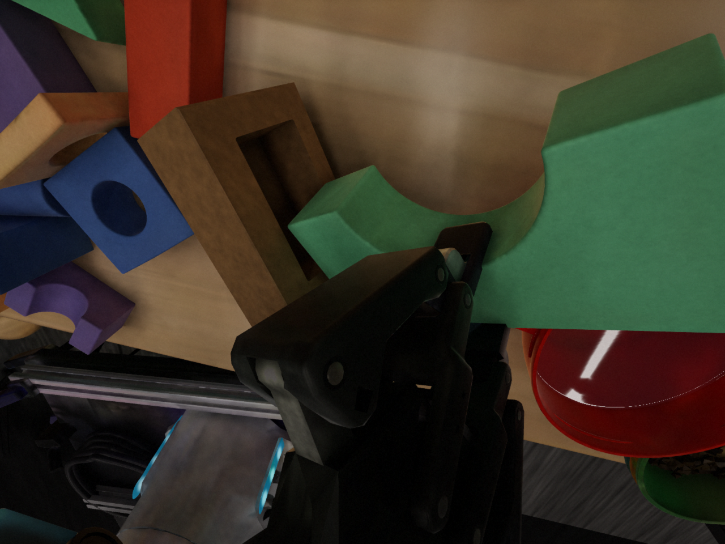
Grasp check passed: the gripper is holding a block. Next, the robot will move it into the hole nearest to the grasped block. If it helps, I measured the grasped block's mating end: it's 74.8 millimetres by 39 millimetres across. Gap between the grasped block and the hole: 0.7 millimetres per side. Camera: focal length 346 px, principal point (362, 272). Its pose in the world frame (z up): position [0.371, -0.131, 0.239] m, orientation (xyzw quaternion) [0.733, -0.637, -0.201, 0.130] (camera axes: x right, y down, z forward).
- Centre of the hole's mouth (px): (300, 200)
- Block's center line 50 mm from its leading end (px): (418, 244)
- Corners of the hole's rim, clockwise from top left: (234, 137), (293, 118), (349, 246), (308, 282)
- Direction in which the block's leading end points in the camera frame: [-0.73, 0.08, 0.68]
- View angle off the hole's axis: 44°
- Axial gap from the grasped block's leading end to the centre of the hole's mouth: 5 mm
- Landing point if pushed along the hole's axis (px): (338, 256)
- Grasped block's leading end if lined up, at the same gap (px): (307, 198)

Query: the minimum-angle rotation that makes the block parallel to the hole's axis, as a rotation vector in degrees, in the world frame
[3, 1, -2]

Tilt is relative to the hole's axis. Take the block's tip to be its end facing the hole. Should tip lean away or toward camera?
toward

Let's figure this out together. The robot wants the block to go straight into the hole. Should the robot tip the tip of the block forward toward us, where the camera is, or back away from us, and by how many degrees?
Forward toward us, 4 degrees.

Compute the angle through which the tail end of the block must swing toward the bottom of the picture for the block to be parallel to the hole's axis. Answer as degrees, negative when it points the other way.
1

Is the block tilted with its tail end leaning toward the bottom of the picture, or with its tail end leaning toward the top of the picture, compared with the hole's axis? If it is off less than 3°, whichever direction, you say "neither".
neither

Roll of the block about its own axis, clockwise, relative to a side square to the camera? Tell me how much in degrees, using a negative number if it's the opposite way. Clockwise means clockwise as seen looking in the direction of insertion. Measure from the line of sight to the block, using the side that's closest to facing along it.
-36

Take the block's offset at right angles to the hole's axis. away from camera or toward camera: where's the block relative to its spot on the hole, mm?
away from camera, 19 mm

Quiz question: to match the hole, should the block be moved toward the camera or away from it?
Toward it

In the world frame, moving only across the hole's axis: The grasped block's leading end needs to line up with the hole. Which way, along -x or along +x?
+x

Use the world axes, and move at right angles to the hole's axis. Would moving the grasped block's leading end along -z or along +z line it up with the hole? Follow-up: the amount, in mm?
+z, 7 mm

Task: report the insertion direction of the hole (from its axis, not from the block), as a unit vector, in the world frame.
[-0.44, 0.79, -0.42]

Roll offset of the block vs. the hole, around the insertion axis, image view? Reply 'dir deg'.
ccw 13
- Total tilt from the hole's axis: 4°
